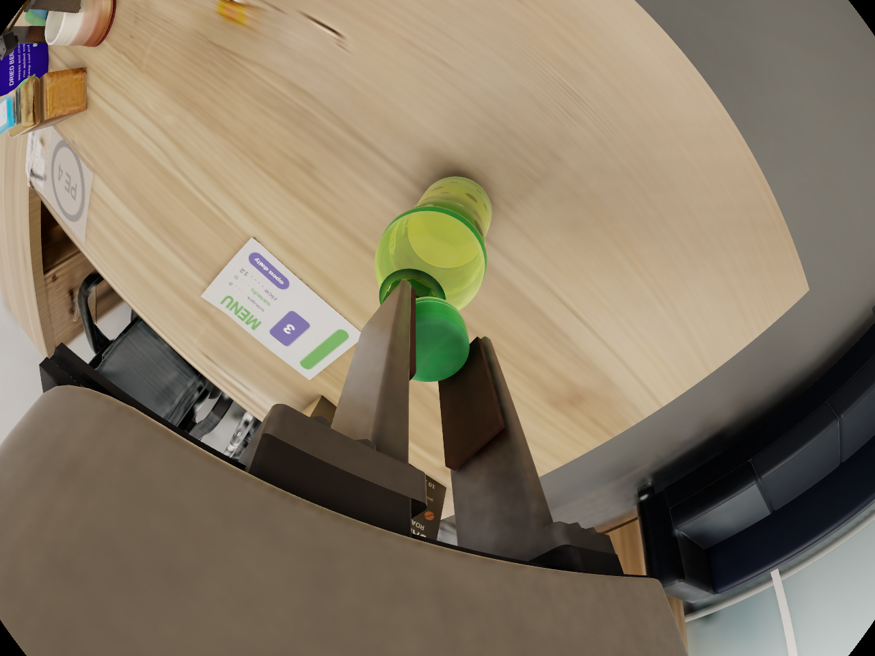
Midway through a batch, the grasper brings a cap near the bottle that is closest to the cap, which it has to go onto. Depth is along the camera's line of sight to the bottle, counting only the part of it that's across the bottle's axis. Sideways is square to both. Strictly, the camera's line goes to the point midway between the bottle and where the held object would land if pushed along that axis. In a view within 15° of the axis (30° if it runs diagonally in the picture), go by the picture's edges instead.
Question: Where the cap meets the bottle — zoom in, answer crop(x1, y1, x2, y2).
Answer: crop(320, 260, 500, 440)
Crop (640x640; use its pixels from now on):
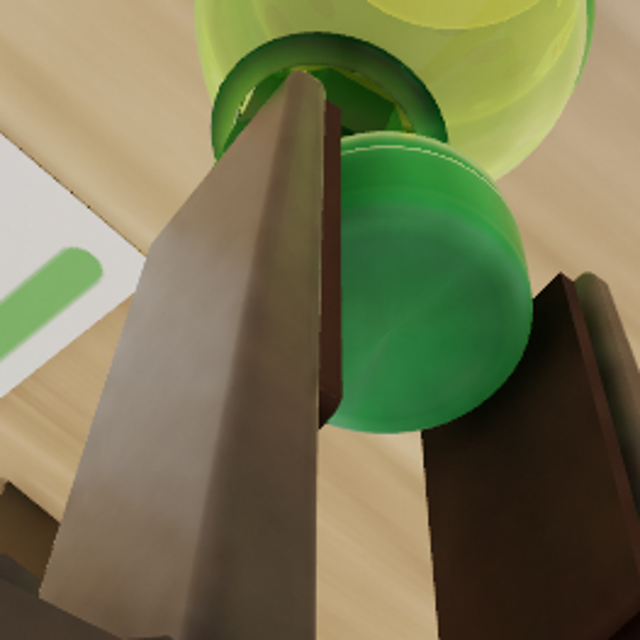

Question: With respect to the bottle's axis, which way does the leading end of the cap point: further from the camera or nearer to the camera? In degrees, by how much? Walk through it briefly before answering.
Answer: Leading end at [383, 249]
10 mm back along its center line: [387, 300]
If it were straight, that would be at [365, 300]
The difference has a component of 6.9 px nearer to the camera
At about 7.79 px/mm, that's 6.9 / 7.79 = 0.9 mm
Its tail end leans asin(0.9 / 10) = 5° that way, so its leading end points further from the camera
So: 5° further

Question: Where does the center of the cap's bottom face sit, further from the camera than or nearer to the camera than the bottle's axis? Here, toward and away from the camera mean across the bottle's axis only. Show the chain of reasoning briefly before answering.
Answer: Leading end at [383, 249], bottle at [302, 195]
Gap along the axis ≈ 15.8 mm
Pushed straight on, it lands at [407, 179]
Its miss has a component of 55.3 px nearer to the camera
Scale that way ≈ 6.96 px/mm
Offset = 55.3 / 6.96 = 7.9 mm
So: Nearer

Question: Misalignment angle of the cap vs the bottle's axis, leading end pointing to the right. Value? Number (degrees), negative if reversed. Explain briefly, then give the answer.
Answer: Leading end at [383, 249]
10 mm back along its center line: [387, 300]
If it were straight, that would be at [365, 300]
The difference has a component of 20.2 px to the right
At about 9.69 px/mm, that's 20.2 / 9.69 = 2.1 mm
Its tail end leans asin(2.1 / 10) = 12° that way, so its leading end points to the left
So: -12

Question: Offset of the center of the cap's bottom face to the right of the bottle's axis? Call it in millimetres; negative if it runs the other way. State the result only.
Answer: 11.0
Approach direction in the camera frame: [0.16, -0.53, 0.83]
